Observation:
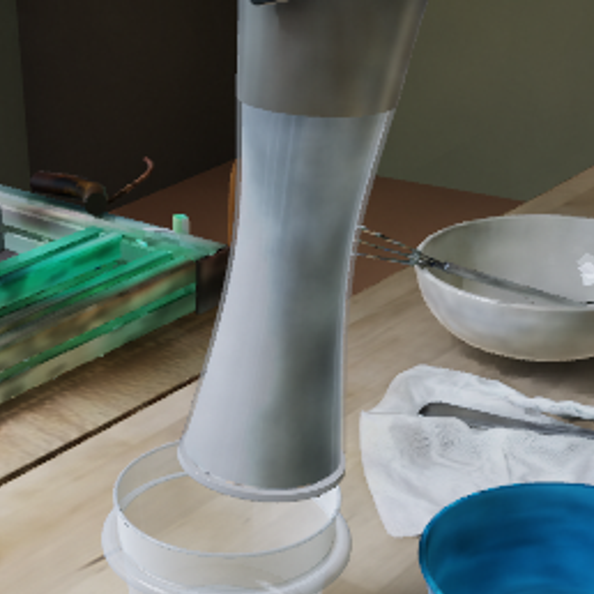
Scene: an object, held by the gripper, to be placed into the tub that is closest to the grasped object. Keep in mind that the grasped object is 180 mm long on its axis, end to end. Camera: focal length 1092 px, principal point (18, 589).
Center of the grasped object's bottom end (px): (260, 460)
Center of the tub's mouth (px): (225, 490)
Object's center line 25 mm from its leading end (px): (269, 400)
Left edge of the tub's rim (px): (116, 488)
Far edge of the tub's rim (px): (229, 436)
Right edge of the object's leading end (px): (345, 468)
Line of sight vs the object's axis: 62°
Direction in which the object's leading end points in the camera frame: [-0.01, 0.81, 0.59]
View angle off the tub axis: 58°
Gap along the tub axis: 11.1 mm
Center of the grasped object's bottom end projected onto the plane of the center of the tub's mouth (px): (259, 485)
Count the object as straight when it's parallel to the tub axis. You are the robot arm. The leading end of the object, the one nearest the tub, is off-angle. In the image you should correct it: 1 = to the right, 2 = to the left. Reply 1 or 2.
1
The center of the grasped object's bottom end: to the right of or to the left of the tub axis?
Right
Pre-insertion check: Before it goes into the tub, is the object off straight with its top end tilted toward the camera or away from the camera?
Its top end is tilted 2° away from the camera.
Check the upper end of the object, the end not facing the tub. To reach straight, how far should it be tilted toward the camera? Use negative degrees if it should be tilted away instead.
2°
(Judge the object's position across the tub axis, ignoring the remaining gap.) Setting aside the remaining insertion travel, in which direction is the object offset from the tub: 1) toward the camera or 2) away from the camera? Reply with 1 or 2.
2
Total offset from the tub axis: 13.1 mm
